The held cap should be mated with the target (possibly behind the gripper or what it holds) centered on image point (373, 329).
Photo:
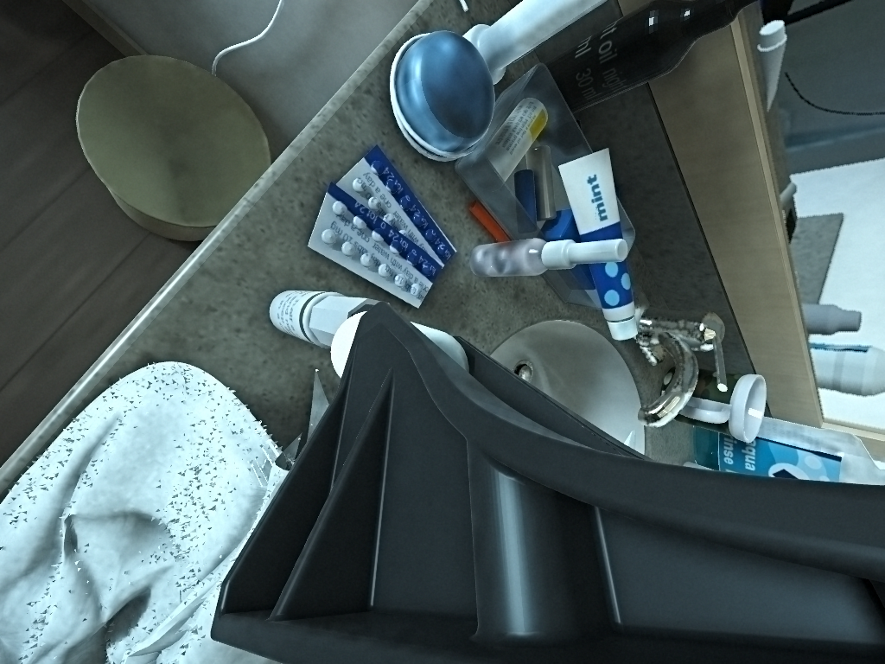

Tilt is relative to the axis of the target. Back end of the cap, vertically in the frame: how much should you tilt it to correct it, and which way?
5°, up
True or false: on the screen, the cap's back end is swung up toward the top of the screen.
False
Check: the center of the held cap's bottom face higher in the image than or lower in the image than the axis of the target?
Lower
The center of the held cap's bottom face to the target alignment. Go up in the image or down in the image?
Up
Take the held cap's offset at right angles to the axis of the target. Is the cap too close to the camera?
Yes.
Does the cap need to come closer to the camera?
No.
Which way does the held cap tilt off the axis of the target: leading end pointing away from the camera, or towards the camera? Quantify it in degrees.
Away, 1 degree
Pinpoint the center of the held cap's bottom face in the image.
(367, 348)
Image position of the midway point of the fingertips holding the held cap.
(411, 325)
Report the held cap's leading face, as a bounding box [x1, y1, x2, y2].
[329, 310, 401, 384]
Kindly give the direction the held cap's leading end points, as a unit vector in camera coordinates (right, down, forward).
[-0.56, -0.18, 0.81]
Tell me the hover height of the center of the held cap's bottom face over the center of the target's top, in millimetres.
2.5 mm
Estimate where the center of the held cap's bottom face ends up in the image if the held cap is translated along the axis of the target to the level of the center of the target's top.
(364, 347)
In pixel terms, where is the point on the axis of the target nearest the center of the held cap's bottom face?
(376, 329)
